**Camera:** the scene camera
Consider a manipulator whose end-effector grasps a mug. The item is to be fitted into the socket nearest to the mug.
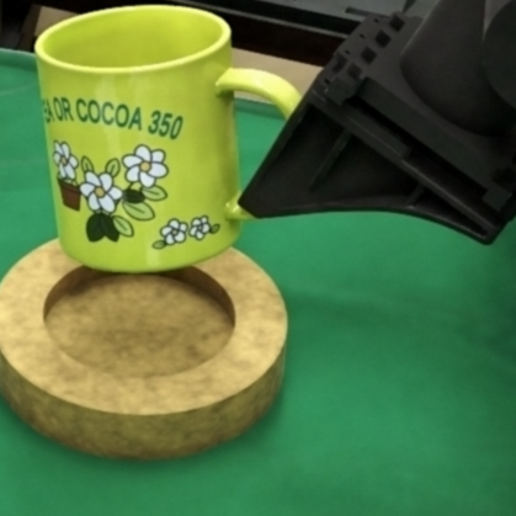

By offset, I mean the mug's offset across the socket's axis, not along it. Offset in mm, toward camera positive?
1.4 mm
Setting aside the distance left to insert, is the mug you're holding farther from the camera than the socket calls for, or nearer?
Nearer
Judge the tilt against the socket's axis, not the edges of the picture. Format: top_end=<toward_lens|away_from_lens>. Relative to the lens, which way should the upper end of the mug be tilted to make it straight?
top_end=toward_lens
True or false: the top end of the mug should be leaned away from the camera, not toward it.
False
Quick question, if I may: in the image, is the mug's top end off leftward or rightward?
It is off 7° leftward.
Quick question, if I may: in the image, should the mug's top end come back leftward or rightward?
It should come back 7° rightward.
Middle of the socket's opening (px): [139, 314]
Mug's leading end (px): [151, 236]
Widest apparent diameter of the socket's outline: 193 px
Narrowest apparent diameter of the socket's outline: 123 px
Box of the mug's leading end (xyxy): [61, 201, 242, 274]
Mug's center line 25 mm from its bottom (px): [146, 185]
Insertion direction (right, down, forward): [-0.04, 0.74, 0.67]
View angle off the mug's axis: 67°
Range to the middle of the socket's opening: 120.8 cm
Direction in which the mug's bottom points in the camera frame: [0.08, 0.89, 0.46]
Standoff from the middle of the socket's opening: 47.3 mm
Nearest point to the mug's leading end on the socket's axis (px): [142, 234]
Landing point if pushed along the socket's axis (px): [148, 316]
